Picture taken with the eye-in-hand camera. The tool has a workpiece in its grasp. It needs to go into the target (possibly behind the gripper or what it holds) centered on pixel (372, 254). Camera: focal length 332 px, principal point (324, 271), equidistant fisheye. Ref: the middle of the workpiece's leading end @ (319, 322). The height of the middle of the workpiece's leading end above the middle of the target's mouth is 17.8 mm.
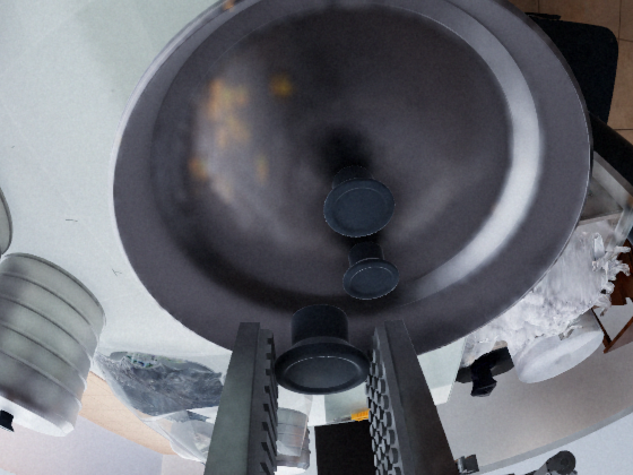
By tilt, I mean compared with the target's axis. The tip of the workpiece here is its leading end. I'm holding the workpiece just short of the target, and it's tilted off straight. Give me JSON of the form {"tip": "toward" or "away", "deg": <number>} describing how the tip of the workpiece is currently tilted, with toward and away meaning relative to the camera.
{"tip": "away", "deg": 3}
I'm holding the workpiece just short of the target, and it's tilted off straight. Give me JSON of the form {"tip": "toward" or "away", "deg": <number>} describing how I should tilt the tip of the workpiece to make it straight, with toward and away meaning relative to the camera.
{"tip": "toward", "deg": 3}
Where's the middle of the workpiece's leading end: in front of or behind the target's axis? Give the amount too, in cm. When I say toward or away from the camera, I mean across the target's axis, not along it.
Behind, 0.5 cm
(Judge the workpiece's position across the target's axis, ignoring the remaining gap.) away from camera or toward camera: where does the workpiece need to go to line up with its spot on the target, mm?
toward camera, 5 mm
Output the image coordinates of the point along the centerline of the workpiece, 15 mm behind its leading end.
(321, 369)
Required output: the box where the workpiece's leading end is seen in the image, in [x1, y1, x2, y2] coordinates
[289, 303, 348, 338]
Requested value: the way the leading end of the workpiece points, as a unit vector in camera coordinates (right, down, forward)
[-0.05, -0.71, 0.71]
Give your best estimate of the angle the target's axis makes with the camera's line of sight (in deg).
46°
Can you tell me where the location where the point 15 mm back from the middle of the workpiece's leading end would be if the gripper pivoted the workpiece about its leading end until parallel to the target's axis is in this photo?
(322, 370)
